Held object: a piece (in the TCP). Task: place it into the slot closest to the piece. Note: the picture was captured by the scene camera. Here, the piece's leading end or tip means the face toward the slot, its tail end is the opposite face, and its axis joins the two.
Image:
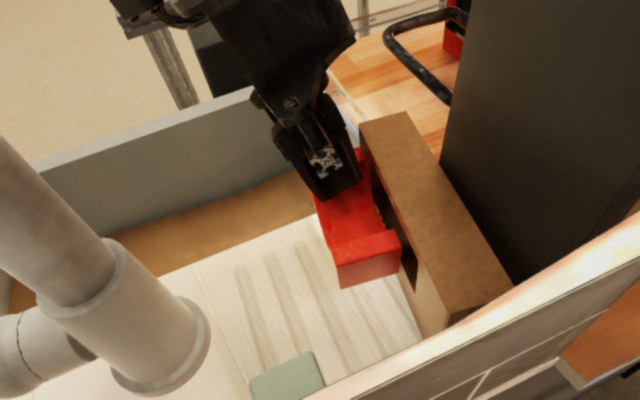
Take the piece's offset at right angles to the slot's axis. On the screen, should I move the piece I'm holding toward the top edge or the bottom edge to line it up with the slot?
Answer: bottom
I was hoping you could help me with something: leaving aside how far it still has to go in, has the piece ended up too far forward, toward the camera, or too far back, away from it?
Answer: back
